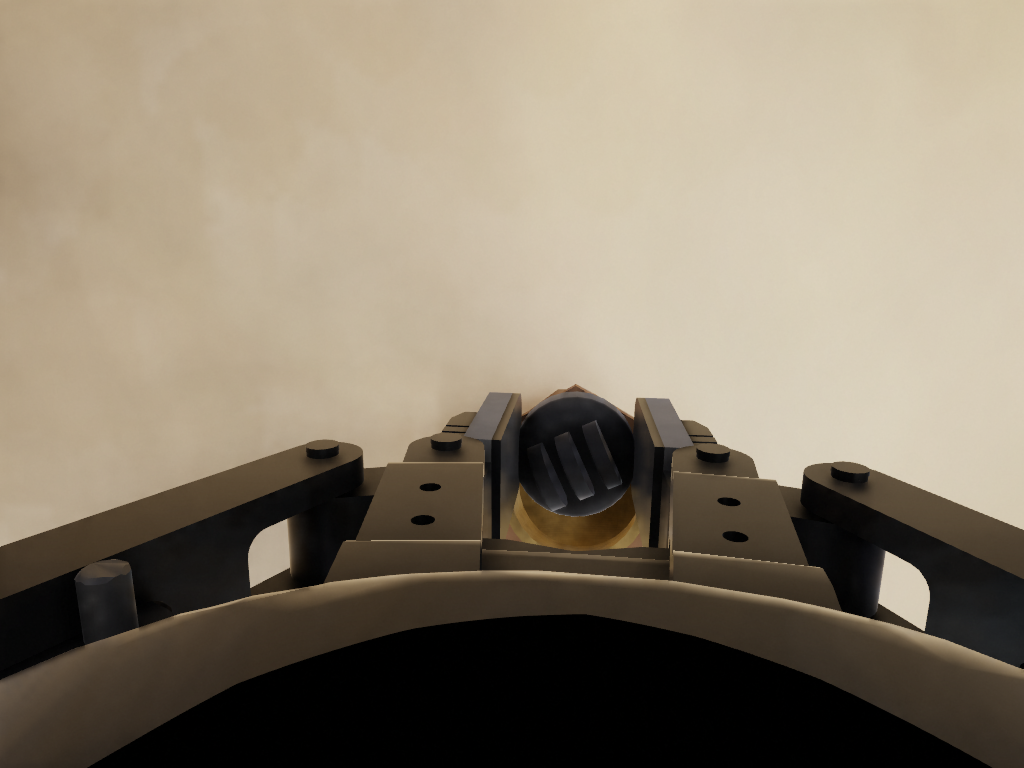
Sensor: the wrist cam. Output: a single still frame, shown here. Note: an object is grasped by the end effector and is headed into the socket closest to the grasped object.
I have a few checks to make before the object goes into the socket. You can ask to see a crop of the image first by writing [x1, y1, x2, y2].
[380, 180, 790, 590]
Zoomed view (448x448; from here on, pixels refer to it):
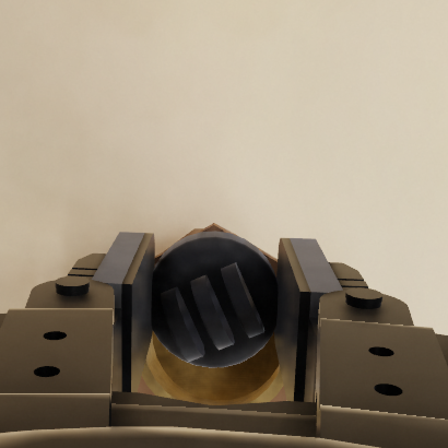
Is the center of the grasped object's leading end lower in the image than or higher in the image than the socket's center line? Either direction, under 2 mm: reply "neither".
Higher
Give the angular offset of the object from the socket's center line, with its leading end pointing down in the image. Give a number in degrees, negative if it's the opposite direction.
-12
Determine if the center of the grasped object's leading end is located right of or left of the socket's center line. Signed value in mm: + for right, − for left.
0
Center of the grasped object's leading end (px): [213, 293]
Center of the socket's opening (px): [212, 338]
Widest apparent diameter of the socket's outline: 146 px
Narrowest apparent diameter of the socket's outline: 142 px
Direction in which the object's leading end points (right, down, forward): [0.10, -0.17, 0.98]
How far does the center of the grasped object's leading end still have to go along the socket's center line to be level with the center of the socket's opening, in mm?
Hard to tell from nearly end-on: roughly 0 to 15 mm. A side view would settle it.
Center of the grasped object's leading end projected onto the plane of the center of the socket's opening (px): [214, 292]
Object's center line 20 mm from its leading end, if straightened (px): [203, 298]
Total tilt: 13°
